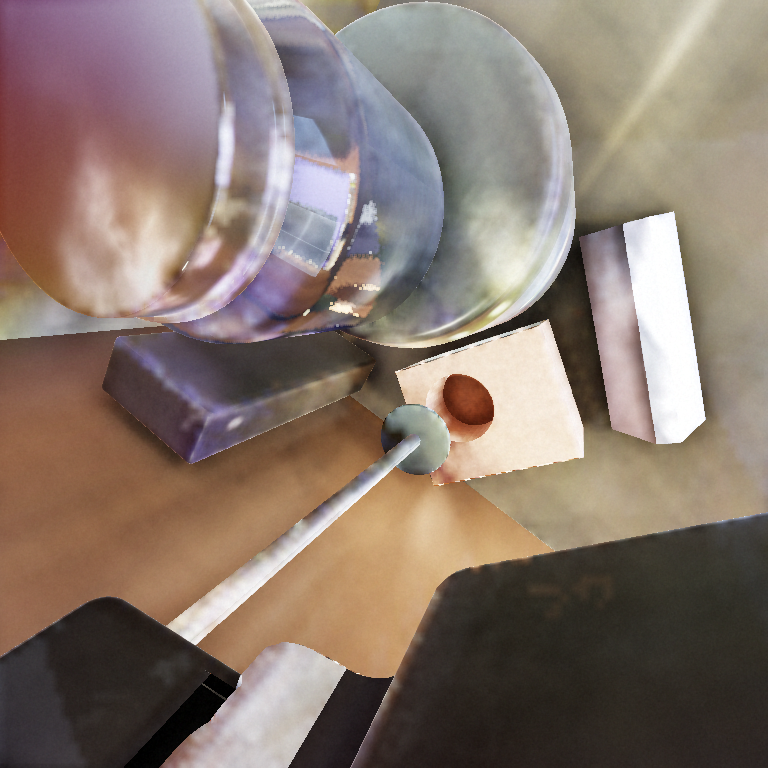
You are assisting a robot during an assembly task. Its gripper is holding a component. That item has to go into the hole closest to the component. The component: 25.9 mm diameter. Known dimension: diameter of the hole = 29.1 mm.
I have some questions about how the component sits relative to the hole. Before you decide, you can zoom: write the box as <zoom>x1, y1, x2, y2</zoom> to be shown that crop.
<zoom>180, 280, 510, 610</zoom>
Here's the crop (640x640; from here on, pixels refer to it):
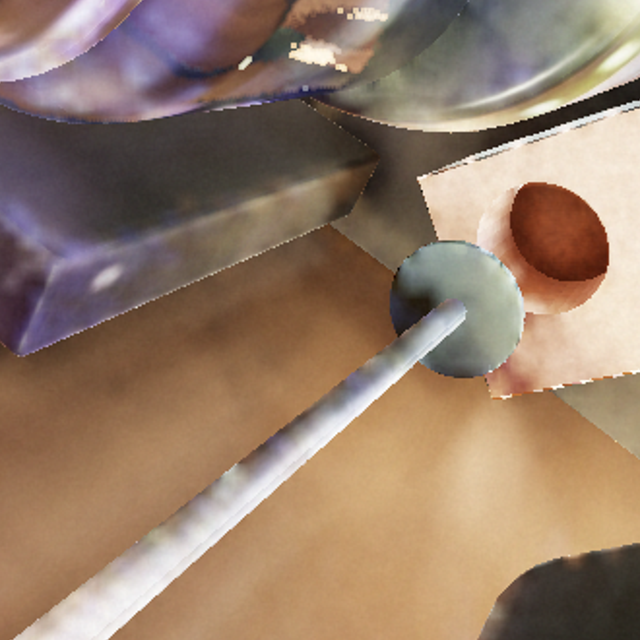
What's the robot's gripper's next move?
Shift the component 7 mm right and 4 mm up in the image. Then push it straight in.
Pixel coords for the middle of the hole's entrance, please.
[540, 249]
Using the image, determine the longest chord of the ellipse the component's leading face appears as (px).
142
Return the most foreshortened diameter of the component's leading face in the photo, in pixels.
126
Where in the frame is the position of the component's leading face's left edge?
[392, 299]
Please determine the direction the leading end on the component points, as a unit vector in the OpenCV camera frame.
[0.40, -0.17, 0.90]
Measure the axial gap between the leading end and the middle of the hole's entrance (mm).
34
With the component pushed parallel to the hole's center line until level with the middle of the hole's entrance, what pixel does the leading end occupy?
[507, 263]
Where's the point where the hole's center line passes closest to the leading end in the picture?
[495, 291]
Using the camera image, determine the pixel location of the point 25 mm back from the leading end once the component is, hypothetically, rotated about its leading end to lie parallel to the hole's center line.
[405, 353]
